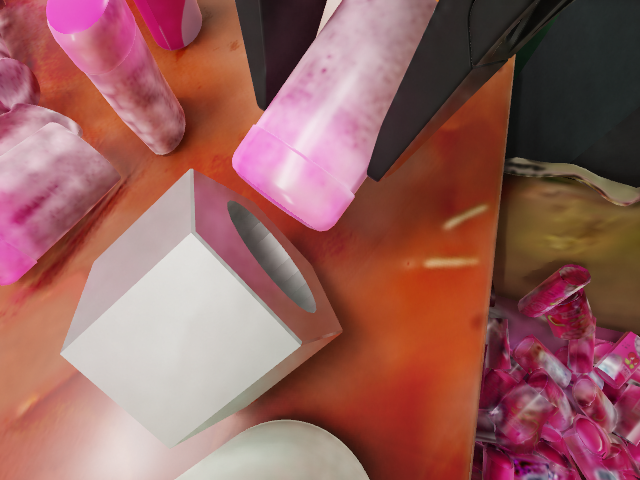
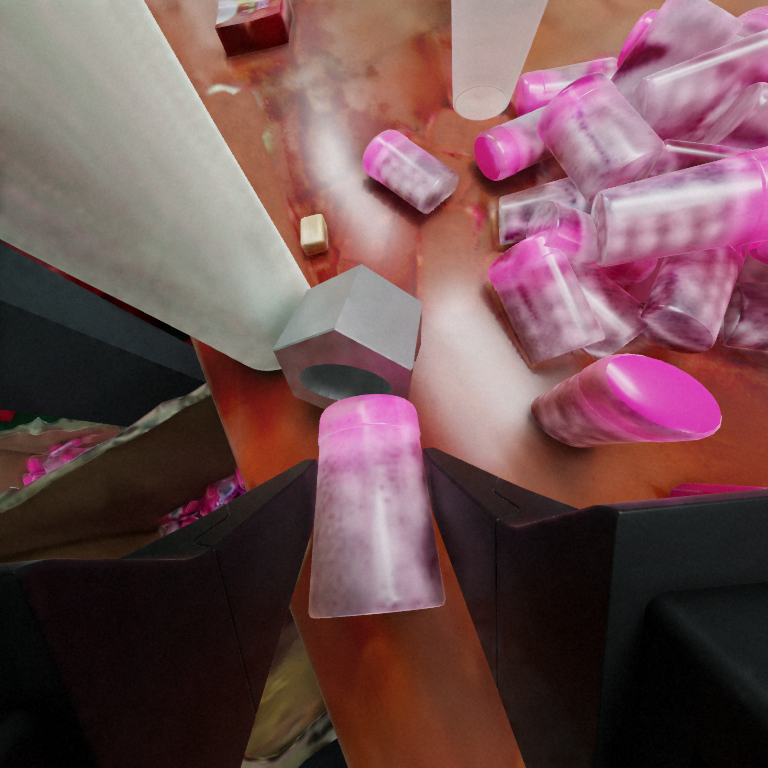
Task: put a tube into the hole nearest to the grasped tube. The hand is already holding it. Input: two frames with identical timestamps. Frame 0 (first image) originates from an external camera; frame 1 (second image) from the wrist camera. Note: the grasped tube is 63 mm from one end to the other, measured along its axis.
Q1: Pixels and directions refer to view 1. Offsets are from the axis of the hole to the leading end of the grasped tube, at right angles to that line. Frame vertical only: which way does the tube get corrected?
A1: Toward the bottom
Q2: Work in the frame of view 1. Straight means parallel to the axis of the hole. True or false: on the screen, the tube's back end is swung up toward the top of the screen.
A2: True
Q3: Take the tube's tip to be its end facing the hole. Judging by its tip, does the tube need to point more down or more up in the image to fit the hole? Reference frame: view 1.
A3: up
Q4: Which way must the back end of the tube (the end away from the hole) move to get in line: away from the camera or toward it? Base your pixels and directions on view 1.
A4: Toward it
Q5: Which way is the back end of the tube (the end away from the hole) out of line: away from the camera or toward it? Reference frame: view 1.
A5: Away from the camera
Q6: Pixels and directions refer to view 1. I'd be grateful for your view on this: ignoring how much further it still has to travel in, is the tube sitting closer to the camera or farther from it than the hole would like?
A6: farther
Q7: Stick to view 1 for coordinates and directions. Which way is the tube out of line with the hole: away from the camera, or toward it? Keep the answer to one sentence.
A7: It is out of line away from the camera.
